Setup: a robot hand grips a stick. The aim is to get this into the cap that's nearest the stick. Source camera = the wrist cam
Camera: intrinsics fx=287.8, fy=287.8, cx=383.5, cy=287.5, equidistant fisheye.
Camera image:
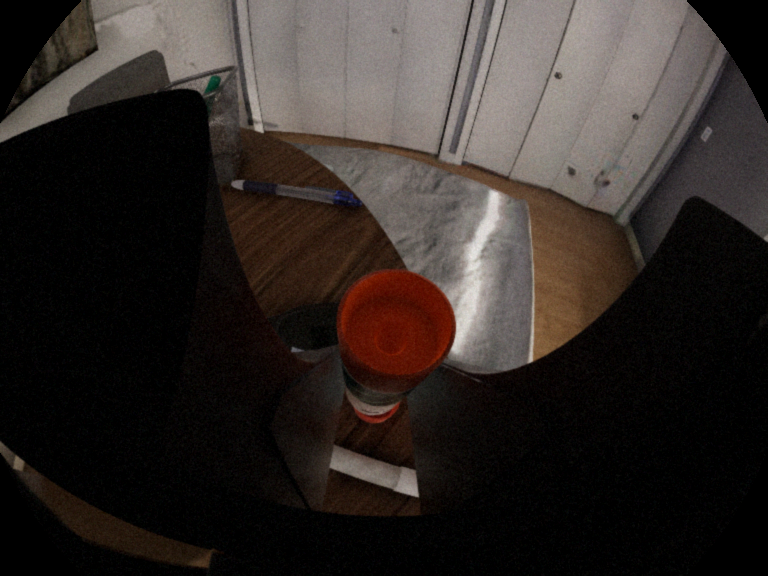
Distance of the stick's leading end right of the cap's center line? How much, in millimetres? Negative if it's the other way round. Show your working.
Leading end at (371, 393), cap at (376, 396)
Gap along the axis ≈ 3.7 mm
Pushed straight in, it lands at (371, 394)
Its miss has a component of 5.0 px left
Scale that way ≈ 1.85 px/mm
Offset = 5.0 / 1.85 = 2.7 mm
=> -2.7

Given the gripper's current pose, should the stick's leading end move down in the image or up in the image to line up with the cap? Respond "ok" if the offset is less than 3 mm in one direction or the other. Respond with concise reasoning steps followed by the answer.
Leading end at (371, 393), cap at (376, 396)
Gap along the axis ≈ 3.7 mm
Pushed straight in, it lands at (371, 394)
Its miss has a component of 1.8 px up in the image
Scale that way ≈ 1.78 px/mm
Offset = 1.8 / 1.78 = 1.0 mm
=> ok

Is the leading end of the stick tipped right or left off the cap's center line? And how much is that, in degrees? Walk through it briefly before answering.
Leading end at (371, 393)
50 mm back along its center line: (379, 371)
If it were straight, that would be at (376, 370)
The difference has a component of 2.5 px right
At about 2.73 px/mm, that's 2.5 / 2.73 = 0.9 mm
Its rear end leans asin(0.9 / 50) = 1° that way, so its leading end points left
=> left, 1°

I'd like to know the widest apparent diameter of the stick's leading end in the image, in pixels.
44 px

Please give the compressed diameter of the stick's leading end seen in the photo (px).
42 px

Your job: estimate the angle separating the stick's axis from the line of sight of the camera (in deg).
10°

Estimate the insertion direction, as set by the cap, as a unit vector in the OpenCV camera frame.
[-0.08, 0.51, 0.85]

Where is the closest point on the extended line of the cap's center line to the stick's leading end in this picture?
(376, 395)
